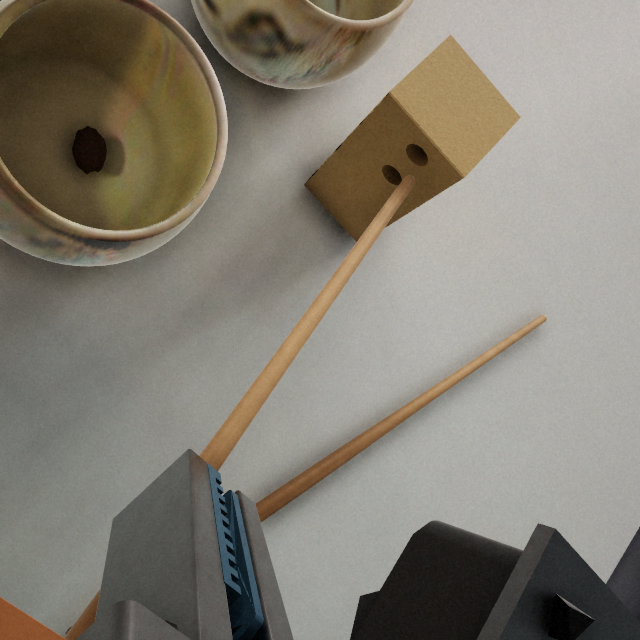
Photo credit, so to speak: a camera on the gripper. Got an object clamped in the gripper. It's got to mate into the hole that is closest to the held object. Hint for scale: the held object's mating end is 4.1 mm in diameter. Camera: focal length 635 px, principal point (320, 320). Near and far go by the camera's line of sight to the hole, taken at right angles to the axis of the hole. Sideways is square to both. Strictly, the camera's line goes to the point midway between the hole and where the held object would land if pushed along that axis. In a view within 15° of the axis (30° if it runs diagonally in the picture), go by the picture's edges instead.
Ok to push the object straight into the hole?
Not yet. Tilt the object's back end 6.8° left and 7.6° to the far side, pivoting on its leading end. Move the object 4 mm left and 4 mm to the near side. Then guide it straight in.

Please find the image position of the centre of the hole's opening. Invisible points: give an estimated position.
(416, 155)

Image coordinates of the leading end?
(411, 177)

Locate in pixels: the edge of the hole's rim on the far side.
(411, 161)

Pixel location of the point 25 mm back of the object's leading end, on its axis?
(373, 231)

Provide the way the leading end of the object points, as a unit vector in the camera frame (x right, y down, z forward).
[0.52, -0.73, 0.44]

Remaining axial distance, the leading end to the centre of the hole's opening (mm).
4 mm

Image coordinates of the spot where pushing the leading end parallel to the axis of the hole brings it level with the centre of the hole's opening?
(419, 169)

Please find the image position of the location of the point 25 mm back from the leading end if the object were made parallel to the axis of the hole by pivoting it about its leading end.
(362, 228)

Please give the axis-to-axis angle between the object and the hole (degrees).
10.2
